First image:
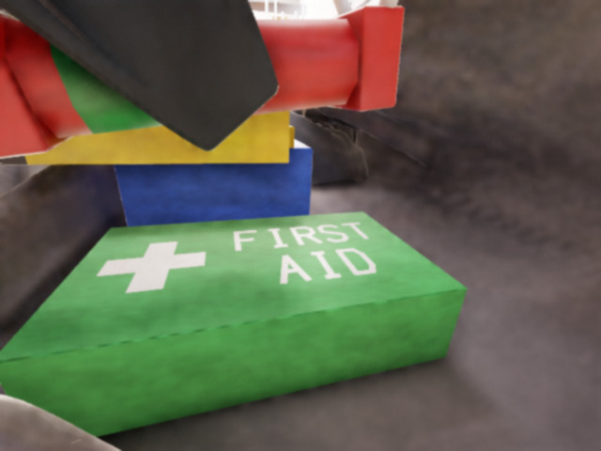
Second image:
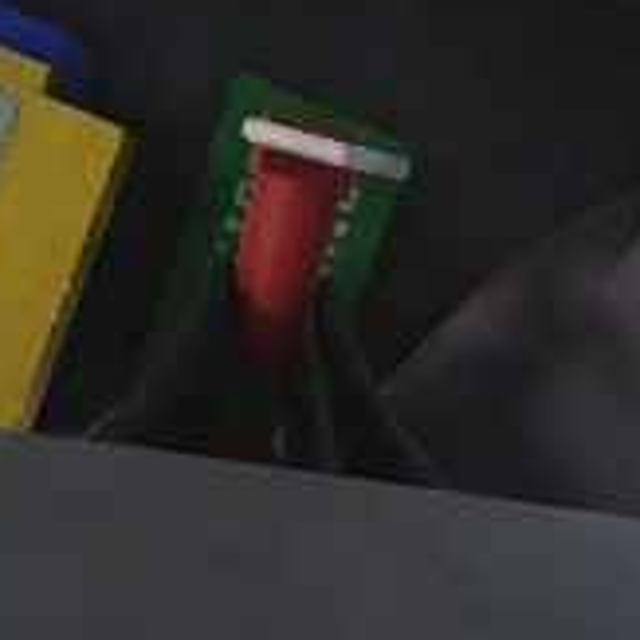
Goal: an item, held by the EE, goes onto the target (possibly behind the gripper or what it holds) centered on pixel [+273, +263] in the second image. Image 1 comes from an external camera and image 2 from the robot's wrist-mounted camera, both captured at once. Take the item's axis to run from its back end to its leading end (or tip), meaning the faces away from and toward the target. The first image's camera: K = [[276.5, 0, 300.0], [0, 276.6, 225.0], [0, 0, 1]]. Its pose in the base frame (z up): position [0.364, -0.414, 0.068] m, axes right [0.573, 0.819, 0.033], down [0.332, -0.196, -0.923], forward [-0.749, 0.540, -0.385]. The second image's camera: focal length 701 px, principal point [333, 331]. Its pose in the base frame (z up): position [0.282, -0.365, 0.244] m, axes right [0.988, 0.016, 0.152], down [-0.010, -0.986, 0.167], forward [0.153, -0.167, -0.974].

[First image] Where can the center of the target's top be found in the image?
[260, 252]

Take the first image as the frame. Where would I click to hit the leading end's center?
[223, 123]

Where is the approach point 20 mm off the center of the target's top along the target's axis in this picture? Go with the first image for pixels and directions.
[259, 188]

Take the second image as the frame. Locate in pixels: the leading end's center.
[263, 301]

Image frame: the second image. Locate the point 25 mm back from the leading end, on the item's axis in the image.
[273, 331]

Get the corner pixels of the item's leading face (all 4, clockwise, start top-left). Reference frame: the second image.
[260, 111], [348, 134], [266, 463], [187, 452]

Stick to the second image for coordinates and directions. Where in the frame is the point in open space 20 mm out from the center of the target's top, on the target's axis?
[277, 268]

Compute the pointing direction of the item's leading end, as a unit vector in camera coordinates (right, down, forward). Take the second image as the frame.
[-0.18, -0.30, 0.94]

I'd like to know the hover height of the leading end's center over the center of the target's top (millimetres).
36.6

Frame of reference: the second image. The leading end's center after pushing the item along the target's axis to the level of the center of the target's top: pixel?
[257, 286]

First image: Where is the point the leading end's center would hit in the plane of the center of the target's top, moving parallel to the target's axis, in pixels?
[232, 252]

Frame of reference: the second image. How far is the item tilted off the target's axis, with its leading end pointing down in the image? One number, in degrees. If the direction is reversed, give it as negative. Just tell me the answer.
-8

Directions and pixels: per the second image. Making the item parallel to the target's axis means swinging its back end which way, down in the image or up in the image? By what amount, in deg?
8° up

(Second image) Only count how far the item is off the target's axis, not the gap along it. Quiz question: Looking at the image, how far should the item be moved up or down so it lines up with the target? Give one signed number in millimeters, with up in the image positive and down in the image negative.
+7.0 mm

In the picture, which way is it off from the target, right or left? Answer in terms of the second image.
left

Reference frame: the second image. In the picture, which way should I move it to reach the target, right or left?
right

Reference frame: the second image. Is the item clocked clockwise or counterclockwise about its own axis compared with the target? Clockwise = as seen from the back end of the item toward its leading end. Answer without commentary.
counterclockwise

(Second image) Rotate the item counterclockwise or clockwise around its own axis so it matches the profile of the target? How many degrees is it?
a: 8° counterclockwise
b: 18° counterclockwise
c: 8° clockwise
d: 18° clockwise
c

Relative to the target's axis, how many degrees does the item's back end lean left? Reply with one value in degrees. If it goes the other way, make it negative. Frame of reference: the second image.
-2

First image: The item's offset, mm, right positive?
-8.4 mm

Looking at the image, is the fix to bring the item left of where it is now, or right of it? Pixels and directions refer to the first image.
The fix is to bring it right.
